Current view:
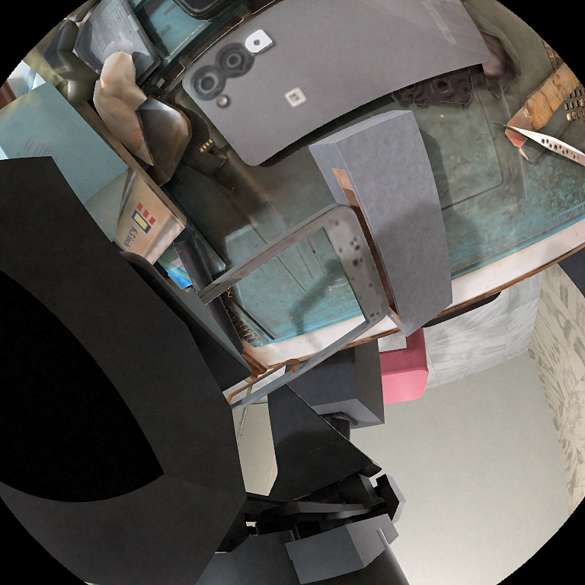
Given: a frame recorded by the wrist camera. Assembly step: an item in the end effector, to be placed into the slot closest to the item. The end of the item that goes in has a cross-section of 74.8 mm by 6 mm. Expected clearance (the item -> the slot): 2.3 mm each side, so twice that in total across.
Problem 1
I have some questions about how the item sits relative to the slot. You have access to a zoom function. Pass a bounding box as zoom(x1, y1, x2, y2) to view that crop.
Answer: zoom(190, 90, 500, 400)
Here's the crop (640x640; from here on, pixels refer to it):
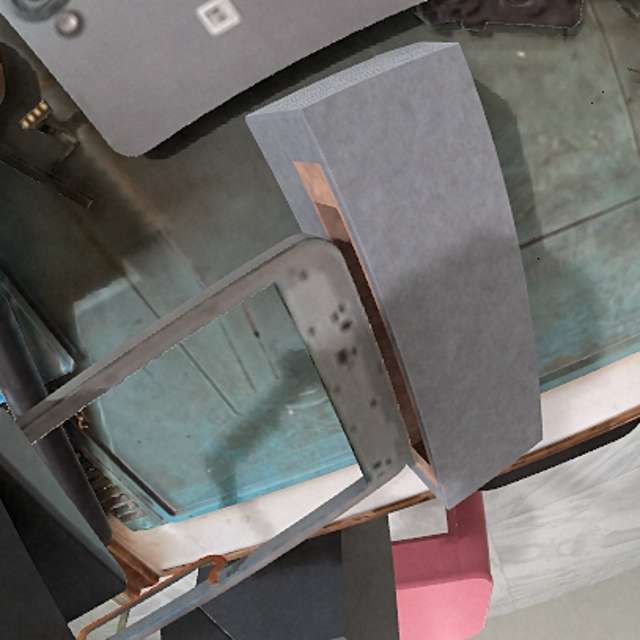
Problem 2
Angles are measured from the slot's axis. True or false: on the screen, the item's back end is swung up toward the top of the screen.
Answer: False
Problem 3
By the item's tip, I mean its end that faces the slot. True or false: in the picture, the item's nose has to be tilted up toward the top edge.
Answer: False
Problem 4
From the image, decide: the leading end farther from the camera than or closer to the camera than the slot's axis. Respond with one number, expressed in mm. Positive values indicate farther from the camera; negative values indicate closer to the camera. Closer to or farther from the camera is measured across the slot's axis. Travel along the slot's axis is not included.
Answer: 0.4
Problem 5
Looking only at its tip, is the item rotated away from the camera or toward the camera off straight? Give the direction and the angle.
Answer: Away from the camera, 3°
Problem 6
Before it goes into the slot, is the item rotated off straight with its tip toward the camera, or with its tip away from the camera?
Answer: It's rotated with its tip away from the camera.
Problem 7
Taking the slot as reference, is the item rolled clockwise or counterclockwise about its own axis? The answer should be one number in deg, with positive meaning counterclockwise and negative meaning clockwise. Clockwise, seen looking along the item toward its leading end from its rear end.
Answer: -1
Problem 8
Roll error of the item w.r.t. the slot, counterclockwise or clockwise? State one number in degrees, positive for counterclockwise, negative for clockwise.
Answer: -1
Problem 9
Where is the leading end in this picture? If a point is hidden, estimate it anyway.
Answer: (377, 357)
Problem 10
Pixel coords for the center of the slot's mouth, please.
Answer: (385, 351)
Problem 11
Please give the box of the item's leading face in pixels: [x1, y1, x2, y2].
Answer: [321, 232, 414, 453]
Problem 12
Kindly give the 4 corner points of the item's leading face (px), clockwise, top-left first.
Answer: (321, 232), (336, 237), (414, 453), (402, 442)
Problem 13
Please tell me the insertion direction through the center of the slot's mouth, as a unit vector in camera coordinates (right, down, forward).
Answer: [0.85, -0.53, -0.07]
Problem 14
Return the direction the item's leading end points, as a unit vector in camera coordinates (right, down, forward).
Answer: [0.83, -0.56, -0.02]
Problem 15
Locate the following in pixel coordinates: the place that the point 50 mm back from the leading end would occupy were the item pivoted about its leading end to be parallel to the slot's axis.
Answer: (202, 467)
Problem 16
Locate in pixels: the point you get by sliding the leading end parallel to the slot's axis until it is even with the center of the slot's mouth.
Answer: (385, 352)
